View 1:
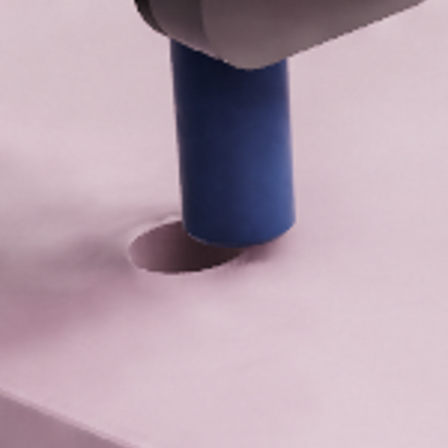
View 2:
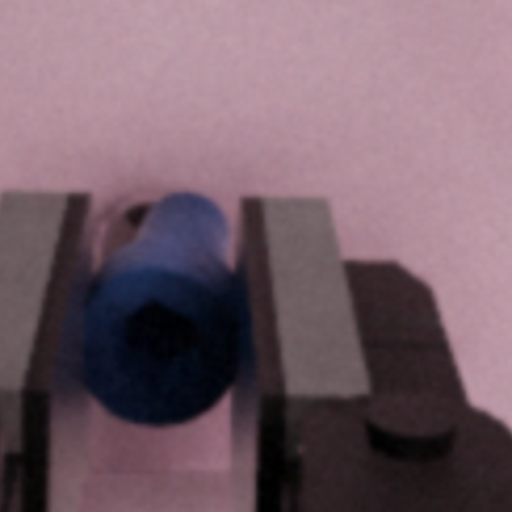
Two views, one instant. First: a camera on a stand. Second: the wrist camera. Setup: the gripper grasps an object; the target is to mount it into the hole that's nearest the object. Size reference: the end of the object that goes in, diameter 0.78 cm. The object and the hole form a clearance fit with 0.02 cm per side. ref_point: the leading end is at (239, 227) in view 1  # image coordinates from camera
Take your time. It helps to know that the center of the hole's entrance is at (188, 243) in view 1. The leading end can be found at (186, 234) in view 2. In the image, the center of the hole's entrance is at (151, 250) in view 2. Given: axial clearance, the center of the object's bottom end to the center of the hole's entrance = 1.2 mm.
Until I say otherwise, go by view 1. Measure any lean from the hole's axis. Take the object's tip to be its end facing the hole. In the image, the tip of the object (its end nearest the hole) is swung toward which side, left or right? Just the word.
left
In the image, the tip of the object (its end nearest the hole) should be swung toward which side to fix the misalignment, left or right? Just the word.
right
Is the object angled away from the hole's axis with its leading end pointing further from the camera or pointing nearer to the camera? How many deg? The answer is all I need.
2.2° nearer
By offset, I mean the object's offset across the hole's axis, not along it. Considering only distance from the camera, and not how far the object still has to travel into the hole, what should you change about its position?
Move it farther from the camera
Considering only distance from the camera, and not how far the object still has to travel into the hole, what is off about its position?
It is too close to the camera
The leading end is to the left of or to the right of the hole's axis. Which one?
right
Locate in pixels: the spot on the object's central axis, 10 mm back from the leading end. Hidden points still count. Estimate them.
(231, 88)
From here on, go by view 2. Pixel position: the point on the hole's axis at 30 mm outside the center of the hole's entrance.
(107, 412)
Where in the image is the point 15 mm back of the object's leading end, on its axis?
(170, 294)
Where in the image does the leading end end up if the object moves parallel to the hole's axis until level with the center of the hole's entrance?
(187, 228)
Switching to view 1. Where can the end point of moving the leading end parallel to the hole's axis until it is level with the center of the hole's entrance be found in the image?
(241, 243)
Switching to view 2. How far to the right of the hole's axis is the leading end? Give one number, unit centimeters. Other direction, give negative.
0.26
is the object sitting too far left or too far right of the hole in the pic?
too far right
